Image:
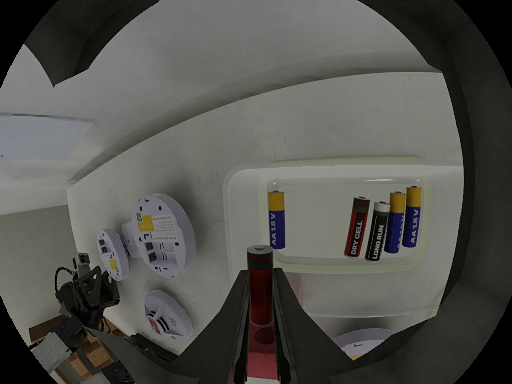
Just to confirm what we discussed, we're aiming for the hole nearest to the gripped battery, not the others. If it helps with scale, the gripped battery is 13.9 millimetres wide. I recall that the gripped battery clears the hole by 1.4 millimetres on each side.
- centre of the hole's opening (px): [267, 335]
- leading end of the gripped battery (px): [261, 319]
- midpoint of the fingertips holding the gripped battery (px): [261, 275]
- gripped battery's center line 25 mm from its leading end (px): [260, 287]
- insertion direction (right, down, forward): [0.17, 0.99, 0.03]
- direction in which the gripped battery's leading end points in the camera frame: [0.03, 1.00, 0.06]
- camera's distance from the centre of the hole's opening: 13.1 cm
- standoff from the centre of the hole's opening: 11.8 mm
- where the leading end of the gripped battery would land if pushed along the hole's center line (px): [264, 332]
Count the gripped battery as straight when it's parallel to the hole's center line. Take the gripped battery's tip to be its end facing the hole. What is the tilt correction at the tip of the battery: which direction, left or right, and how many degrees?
Right, 8°
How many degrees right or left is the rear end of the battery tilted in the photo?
8° right.
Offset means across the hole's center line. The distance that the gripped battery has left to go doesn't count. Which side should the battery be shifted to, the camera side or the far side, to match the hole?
The camera side, 3.4 mm.
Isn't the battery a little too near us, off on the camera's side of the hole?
No
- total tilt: 8 degrees
